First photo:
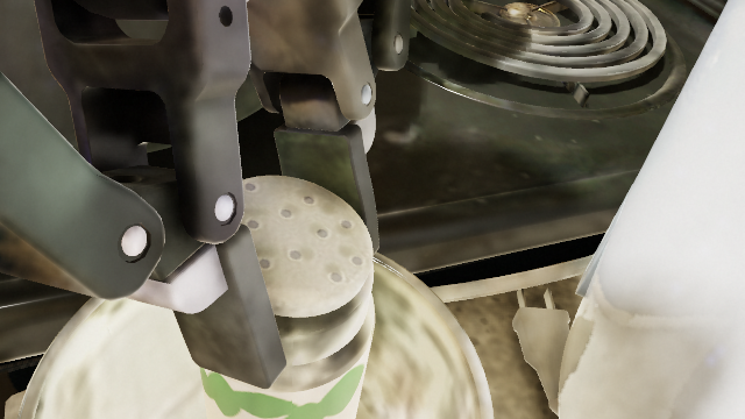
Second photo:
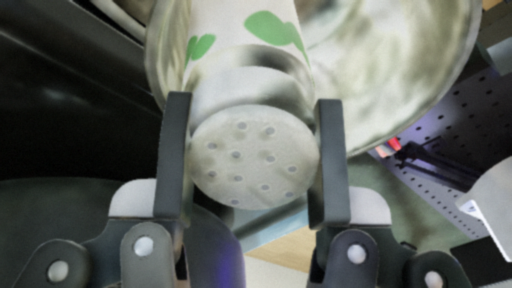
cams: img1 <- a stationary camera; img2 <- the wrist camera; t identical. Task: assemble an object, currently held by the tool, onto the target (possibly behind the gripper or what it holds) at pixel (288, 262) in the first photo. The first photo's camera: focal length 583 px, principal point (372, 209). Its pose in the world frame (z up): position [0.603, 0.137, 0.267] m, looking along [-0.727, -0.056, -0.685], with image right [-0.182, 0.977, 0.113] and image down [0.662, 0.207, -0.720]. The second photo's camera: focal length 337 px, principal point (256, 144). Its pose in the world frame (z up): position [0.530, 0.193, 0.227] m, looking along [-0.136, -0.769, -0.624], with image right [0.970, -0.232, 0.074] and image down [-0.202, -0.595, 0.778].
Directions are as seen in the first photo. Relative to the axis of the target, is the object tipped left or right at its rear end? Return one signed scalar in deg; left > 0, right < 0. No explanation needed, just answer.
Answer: -12
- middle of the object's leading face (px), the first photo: (286, 247)
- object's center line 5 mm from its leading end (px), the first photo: (291, 233)
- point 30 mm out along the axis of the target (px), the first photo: (290, 164)
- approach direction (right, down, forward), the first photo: [-0.11, 0.72, 0.68]
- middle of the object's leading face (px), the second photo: (253, 157)
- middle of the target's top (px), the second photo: (252, 143)
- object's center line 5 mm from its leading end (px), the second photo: (253, 168)
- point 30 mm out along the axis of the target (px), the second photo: (260, 234)
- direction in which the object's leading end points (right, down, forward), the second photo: [0.01, -0.64, 0.77]
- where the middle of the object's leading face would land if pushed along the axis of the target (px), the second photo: (252, 144)
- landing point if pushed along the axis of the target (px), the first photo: (286, 261)
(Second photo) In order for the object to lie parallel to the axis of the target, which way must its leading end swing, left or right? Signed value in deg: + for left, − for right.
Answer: 4
